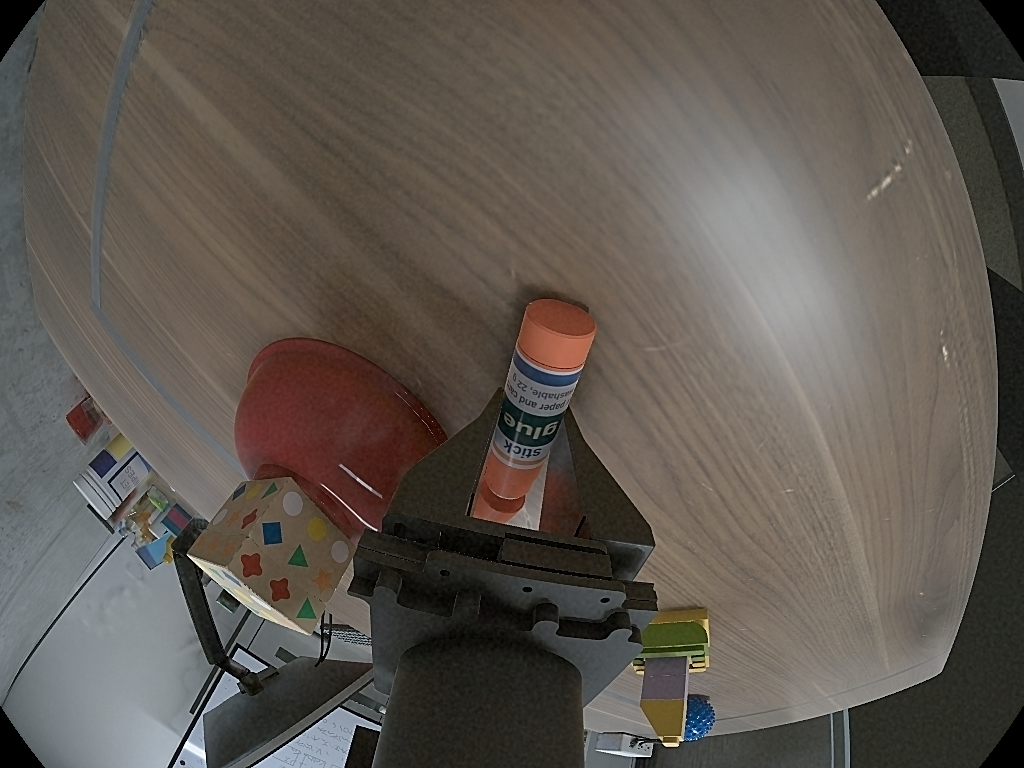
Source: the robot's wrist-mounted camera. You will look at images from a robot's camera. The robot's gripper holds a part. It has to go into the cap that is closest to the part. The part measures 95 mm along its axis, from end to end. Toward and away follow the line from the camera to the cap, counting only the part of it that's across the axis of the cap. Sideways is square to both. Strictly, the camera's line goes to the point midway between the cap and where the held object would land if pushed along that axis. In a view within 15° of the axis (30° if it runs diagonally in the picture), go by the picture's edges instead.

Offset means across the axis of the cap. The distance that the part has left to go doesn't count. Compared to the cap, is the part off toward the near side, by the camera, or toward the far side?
Toward the far side, 1.5 mm.
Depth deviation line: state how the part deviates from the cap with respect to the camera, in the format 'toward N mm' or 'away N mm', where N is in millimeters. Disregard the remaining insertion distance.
away 1.5 mm
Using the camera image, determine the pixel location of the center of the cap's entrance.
(502, 490)
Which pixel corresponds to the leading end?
(507, 482)
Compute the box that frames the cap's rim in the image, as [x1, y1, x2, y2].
[480, 470, 523, 511]
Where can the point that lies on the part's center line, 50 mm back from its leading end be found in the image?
(531, 409)
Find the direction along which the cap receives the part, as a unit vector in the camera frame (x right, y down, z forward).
[-0.45, 0.65, 0.61]
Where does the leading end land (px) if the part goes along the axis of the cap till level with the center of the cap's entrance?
(503, 487)
